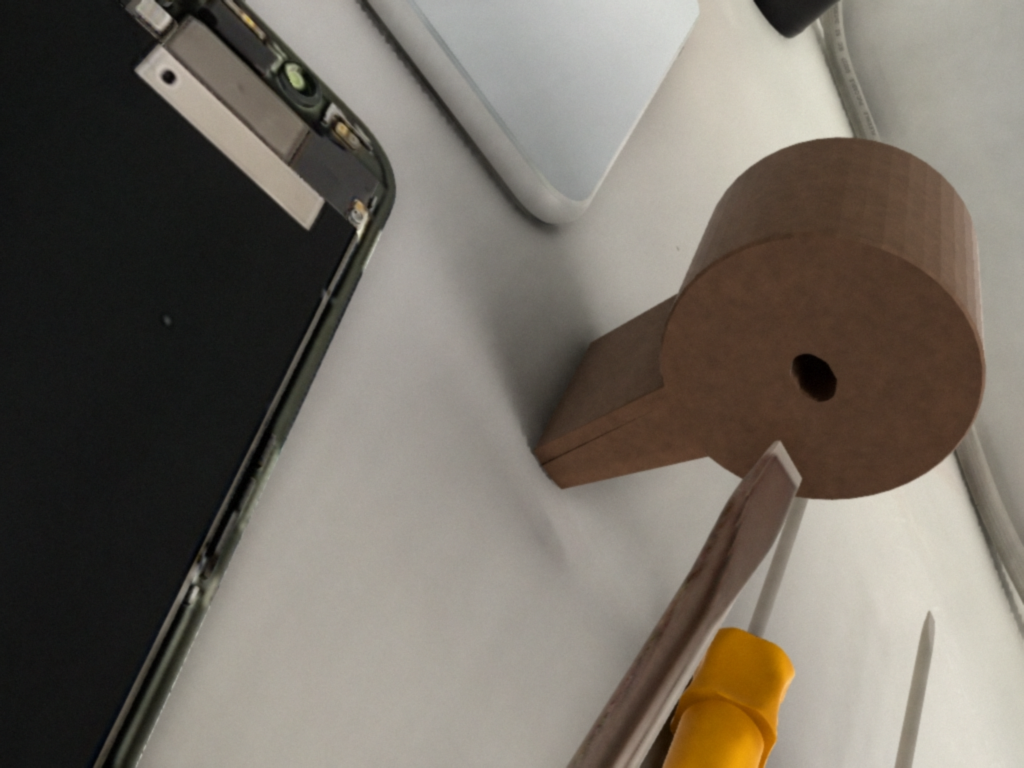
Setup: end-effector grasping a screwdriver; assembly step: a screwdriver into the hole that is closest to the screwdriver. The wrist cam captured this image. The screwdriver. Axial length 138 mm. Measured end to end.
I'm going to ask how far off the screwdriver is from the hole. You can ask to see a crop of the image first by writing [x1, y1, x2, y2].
[480, 180, 1010, 710]
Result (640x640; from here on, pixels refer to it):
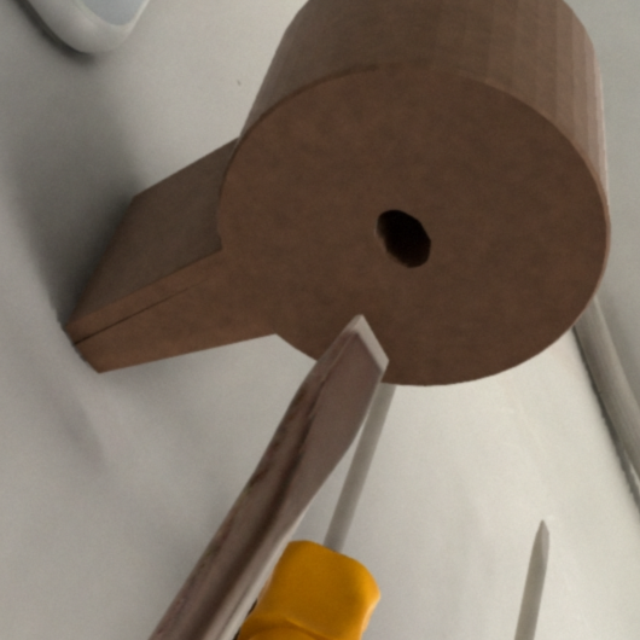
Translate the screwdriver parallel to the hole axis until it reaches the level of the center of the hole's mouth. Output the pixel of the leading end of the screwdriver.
(400, 194)
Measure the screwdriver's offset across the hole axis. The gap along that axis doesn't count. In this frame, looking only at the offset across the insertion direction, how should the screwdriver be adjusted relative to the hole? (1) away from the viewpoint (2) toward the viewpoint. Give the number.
1
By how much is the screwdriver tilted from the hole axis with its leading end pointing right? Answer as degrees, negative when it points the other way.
+14
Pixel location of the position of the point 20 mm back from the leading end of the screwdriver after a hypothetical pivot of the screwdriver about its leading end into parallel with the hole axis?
(344, 480)
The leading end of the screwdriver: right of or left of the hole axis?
Left
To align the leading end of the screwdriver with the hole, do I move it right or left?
Right
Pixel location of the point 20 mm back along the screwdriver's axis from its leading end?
(284, 483)
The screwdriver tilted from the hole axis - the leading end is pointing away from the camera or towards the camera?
Towards
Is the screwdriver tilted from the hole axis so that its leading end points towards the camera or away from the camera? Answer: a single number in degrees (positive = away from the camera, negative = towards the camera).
-8
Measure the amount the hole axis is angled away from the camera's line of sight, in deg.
32
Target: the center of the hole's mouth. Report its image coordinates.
(402, 239)
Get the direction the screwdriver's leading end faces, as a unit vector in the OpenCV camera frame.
[0.54, -0.58, 0.61]
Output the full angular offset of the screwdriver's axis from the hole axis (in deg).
16
